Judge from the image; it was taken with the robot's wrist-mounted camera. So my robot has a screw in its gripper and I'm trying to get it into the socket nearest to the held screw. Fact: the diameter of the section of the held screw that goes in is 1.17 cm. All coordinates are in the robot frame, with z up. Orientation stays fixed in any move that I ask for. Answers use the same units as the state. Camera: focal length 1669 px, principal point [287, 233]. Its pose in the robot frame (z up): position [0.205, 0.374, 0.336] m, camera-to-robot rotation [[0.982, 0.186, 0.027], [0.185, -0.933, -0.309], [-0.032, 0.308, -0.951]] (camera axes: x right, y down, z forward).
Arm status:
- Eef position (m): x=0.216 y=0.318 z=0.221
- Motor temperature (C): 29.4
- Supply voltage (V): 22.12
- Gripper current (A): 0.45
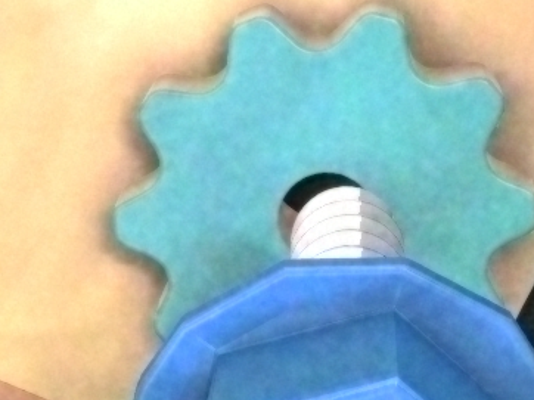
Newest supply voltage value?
22.12 V

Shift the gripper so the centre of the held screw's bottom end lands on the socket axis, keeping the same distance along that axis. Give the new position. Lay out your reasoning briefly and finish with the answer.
Now at x=0.216 y=0.318 z=0.221
Move by x=0.000 y=-0.009 z=0.000
x: 0.216 + 0.000 = 0.216
y: 0.318 - 0.009 = 0.309
z: 0.221 + 0.000 = 0.221
So: x=0.216 y=0.309 z=0.221
